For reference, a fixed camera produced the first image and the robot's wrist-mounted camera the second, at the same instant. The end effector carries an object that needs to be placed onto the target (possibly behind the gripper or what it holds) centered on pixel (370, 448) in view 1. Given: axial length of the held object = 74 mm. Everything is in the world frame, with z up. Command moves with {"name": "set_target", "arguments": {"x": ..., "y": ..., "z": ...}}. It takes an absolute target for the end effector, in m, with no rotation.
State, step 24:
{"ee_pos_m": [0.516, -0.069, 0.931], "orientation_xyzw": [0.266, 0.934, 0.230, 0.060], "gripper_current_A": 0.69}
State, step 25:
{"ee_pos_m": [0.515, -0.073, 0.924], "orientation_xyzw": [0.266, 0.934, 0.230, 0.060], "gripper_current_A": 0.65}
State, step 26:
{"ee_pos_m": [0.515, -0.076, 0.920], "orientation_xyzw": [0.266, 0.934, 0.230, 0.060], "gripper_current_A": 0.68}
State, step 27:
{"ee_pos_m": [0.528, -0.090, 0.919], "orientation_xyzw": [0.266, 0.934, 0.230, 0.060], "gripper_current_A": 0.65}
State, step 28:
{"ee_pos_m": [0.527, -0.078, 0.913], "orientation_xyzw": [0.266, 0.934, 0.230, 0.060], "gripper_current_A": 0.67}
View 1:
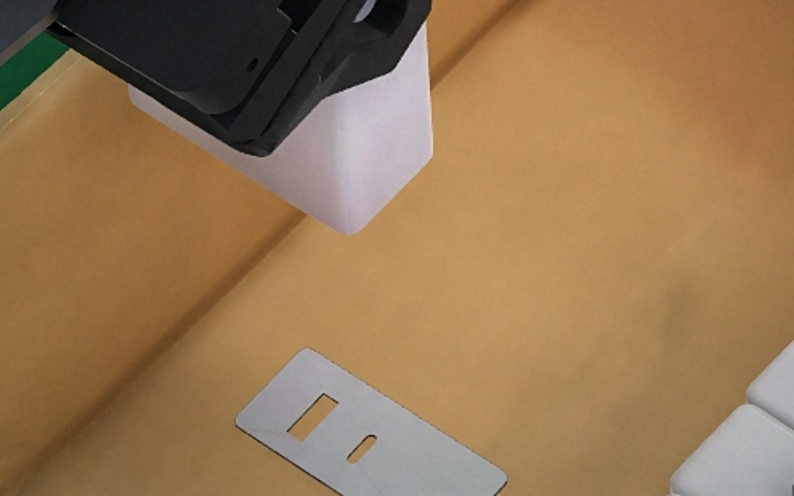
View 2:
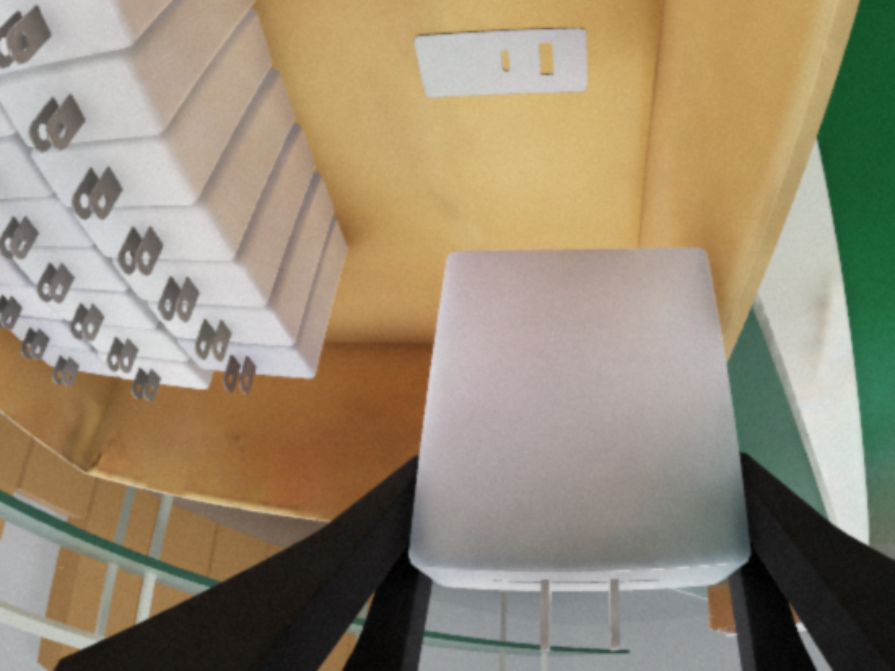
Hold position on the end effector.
{"name": "set_target", "arguments": {"x": 0.527, "y": -0.078, "z": 0.913}}
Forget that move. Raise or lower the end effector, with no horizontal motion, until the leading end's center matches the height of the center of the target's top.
{"name": "set_target", "arguments": {"x": 0.527, "y": -0.078, "z": 0.836}}
